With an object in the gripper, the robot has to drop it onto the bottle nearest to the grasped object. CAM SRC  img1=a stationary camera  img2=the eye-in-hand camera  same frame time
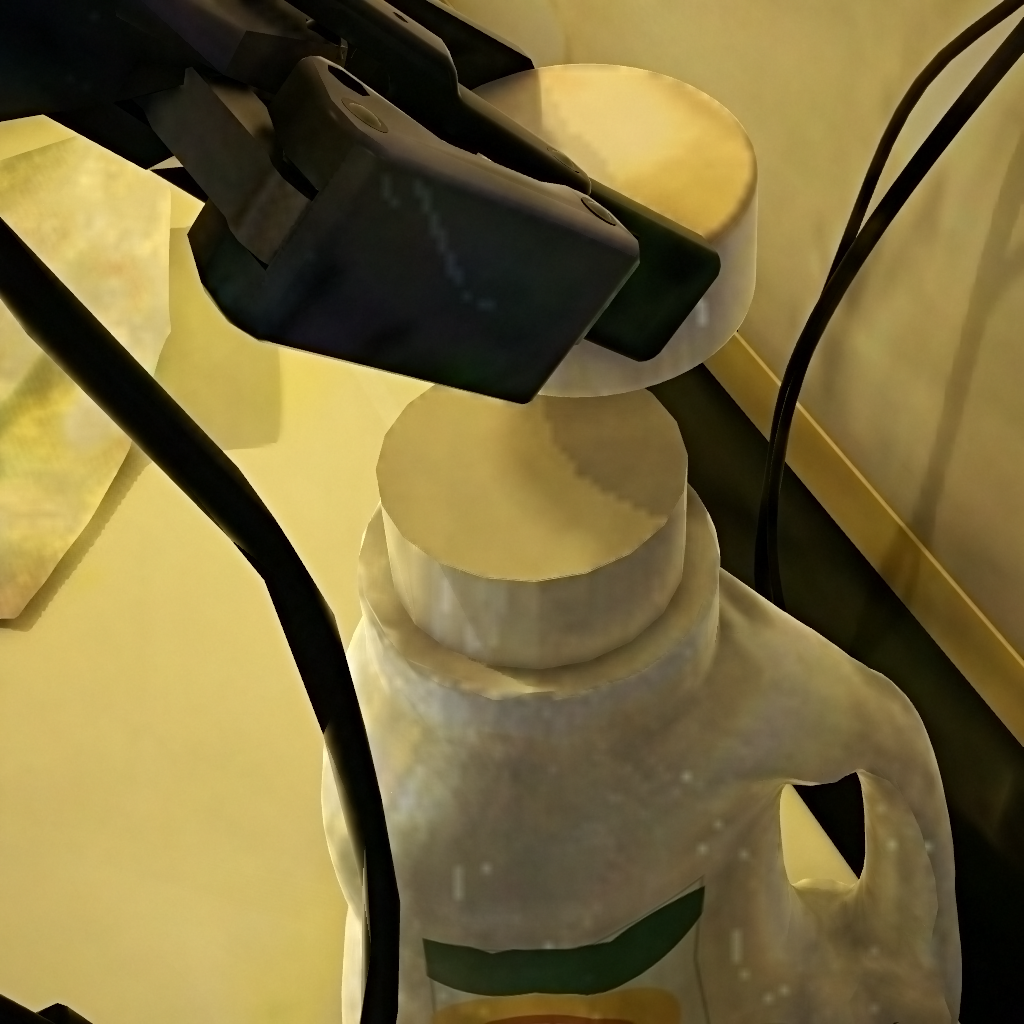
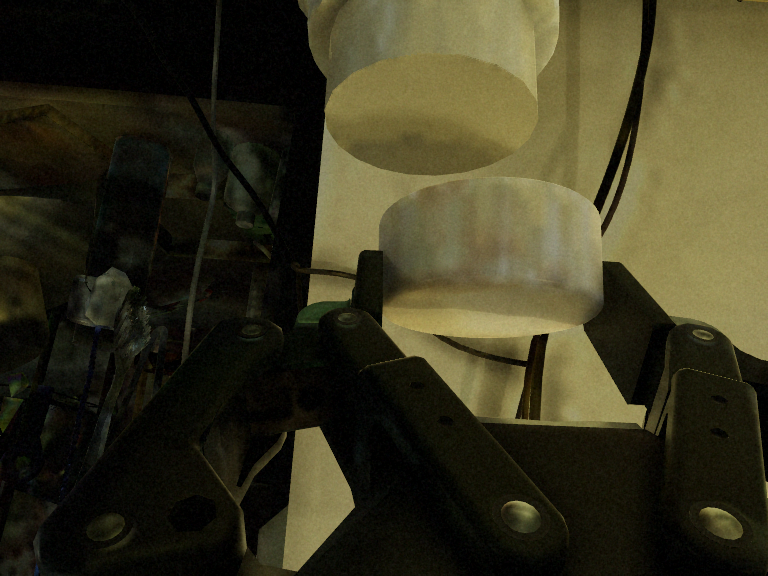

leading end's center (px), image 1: (581, 282)
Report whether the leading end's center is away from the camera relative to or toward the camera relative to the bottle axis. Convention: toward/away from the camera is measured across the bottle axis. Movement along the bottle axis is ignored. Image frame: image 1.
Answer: away
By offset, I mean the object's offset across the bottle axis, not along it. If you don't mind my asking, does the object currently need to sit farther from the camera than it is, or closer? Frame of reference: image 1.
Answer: closer
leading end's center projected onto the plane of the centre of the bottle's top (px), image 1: (583, 358)
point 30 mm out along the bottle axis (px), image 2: (428, 230)
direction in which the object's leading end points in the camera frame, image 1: [0.05, 0.67, 0.74]
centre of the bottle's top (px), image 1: (530, 461)
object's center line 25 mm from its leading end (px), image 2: (487, 309)
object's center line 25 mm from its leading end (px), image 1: (578, 169)
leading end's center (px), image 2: (486, 225)
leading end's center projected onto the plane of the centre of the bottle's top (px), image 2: (485, 167)
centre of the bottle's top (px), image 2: (430, 125)
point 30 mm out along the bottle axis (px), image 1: (523, 336)
